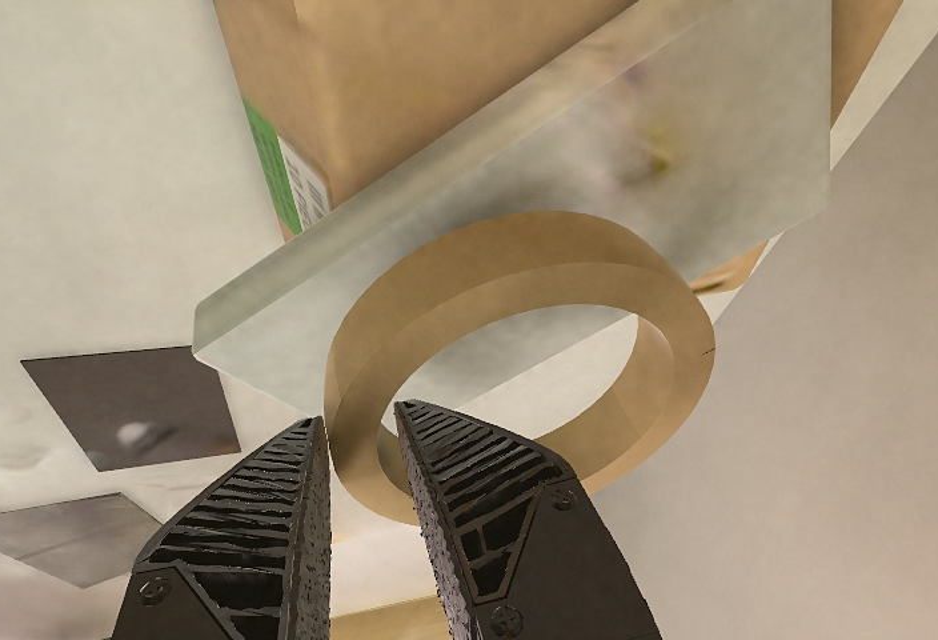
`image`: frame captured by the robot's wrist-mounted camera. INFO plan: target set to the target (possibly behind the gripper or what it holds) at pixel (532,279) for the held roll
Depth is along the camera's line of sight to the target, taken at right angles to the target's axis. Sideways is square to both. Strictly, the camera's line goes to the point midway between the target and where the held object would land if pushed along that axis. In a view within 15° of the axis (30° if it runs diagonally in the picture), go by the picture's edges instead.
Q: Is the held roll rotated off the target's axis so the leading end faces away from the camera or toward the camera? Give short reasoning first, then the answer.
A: If it were straight, the held roll would be seen about 57° from end-on
It's seen about 50° from end-on
Its rear end leans 57 - 50 = 7° toward the camera, so its leading end points away from the camera
So: Away
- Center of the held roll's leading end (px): (506, 366)
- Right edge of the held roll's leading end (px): (673, 291)
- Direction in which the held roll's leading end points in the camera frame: [-0.23, -0.65, 0.72]
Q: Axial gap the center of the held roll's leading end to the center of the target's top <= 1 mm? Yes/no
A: No
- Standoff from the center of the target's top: 25.6 mm
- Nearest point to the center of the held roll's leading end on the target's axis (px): (563, 344)
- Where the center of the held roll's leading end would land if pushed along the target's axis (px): (480, 299)
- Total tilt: 6°
